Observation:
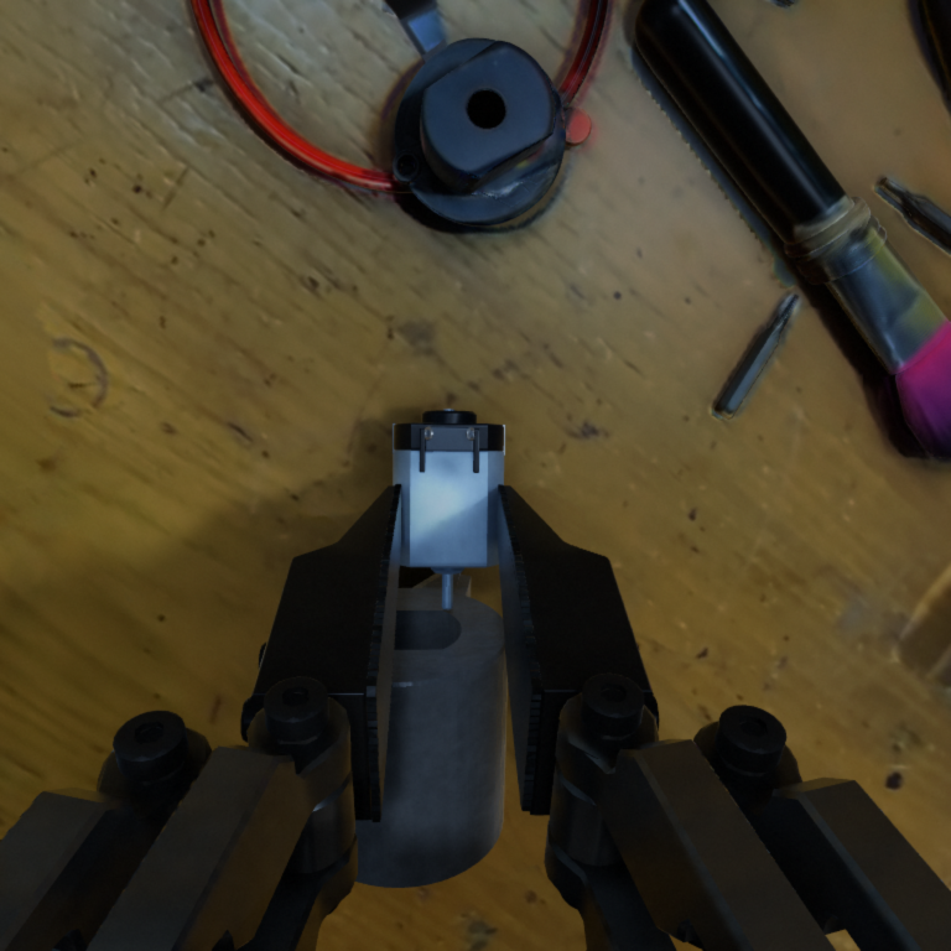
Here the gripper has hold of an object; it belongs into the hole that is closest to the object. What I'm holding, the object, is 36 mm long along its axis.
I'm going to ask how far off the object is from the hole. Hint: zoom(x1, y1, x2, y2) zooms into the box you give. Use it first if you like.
zoom(200, 370, 600, 770)
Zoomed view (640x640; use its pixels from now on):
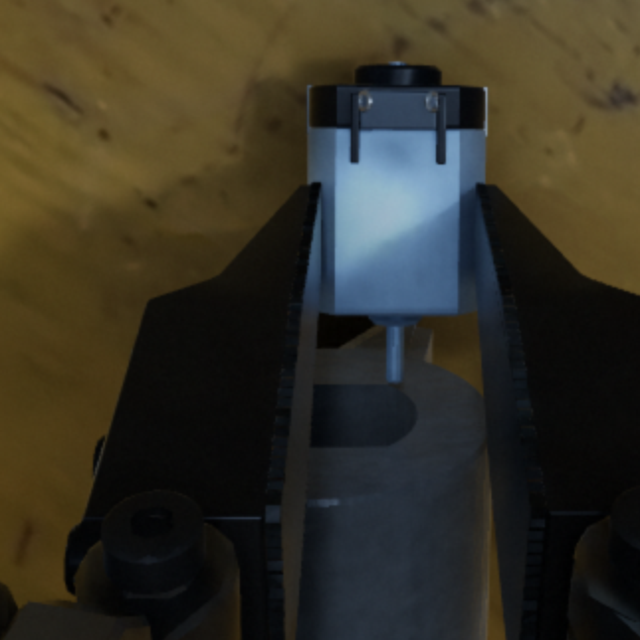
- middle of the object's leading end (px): (394, 381)
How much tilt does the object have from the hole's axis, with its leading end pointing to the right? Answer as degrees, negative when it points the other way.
0
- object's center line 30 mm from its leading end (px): (397, 117)
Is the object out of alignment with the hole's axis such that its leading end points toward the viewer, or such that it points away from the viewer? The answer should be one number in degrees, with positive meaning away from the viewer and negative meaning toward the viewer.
-14
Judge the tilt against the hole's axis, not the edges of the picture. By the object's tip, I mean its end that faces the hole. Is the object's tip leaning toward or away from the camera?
It's leaning toward the camera.
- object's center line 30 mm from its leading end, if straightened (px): (396, 124)
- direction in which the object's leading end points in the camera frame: [-0.01, 1.00, 0.03]
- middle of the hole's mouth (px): (325, 414)
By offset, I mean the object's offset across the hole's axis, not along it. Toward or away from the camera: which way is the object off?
Away from the camera
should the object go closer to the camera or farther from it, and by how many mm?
closer to the camera, 2.0 mm
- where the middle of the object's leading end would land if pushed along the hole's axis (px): (394, 405)
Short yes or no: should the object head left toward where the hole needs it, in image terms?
Yes
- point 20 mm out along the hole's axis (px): (323, 245)
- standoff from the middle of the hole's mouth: 0.0030 m
